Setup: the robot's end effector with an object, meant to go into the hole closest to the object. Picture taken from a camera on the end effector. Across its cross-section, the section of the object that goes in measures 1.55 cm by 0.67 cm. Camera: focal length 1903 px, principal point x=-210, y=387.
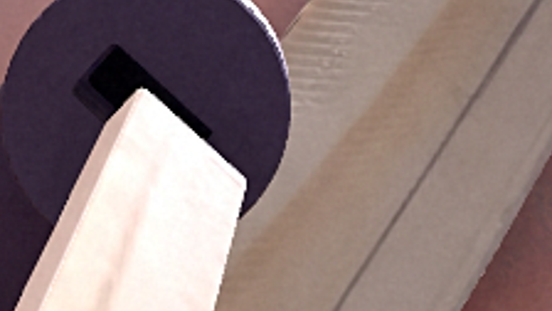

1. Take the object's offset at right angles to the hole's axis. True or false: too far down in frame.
True

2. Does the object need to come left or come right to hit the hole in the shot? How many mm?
Left, 5.1 mm

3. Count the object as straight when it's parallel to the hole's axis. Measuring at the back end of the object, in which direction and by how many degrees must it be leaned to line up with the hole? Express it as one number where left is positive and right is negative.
-3°

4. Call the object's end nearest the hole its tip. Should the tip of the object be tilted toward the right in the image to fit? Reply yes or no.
no

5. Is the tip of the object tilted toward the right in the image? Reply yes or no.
yes

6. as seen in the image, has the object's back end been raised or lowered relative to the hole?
it's been lowered.

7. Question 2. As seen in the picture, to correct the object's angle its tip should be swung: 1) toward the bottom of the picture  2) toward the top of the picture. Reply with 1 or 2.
1

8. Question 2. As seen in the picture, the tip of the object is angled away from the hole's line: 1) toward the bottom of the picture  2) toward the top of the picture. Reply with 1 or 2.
2
